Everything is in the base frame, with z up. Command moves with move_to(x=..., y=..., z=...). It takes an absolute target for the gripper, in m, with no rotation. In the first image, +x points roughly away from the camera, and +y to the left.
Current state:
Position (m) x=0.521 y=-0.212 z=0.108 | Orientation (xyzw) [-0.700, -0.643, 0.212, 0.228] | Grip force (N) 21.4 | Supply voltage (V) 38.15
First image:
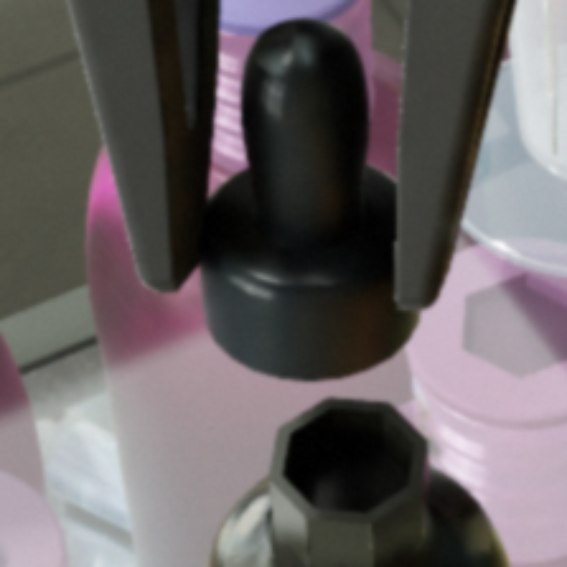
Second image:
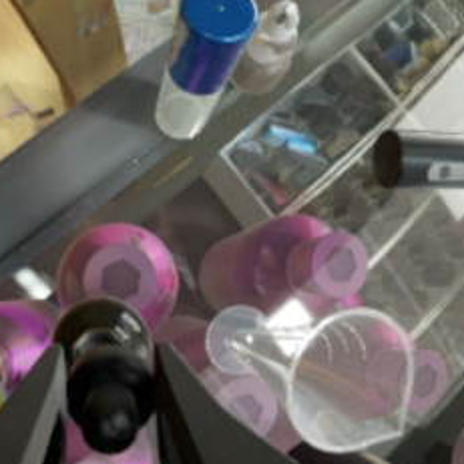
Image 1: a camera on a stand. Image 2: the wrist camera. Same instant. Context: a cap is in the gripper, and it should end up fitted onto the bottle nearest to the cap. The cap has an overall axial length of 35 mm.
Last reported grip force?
21.4 N
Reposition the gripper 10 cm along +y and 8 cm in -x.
move_to(x=0.441, y=-0.112, z=0.108)
